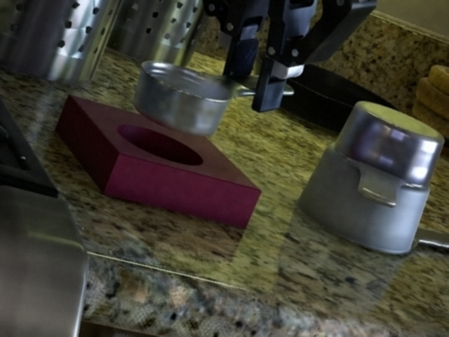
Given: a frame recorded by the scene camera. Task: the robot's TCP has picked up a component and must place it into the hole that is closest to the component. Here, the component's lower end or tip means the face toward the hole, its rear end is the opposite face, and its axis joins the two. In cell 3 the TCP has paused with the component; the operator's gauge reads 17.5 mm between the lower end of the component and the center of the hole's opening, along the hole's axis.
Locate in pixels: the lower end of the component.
[173, 118]
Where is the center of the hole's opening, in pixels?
[160, 144]
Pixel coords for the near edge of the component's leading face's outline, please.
[169, 130]
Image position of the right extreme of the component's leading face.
[214, 133]
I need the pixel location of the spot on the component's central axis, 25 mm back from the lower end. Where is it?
[187, 81]
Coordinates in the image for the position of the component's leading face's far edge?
[177, 108]
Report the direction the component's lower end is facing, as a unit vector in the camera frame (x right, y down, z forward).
[-0.34, 0.89, 0.29]
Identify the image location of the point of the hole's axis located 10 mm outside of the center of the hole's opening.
[165, 130]
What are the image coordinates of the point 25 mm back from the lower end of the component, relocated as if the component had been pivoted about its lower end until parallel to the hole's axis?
[188, 81]
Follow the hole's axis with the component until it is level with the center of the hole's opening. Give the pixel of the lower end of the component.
[162, 144]
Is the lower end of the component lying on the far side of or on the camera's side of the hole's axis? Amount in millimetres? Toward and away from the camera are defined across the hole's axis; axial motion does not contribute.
Unclear from this view: somewhere between 6.0 mm to the camera's side and 5.0 mm to the far side. A closer look or another angle would help.
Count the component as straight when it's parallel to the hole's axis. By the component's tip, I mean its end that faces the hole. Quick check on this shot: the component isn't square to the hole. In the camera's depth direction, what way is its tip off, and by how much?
Away from the camera, 3°
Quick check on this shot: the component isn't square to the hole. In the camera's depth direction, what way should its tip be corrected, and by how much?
Toward the camera, 3°
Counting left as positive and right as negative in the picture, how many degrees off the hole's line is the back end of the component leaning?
2°
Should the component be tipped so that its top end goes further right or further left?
right
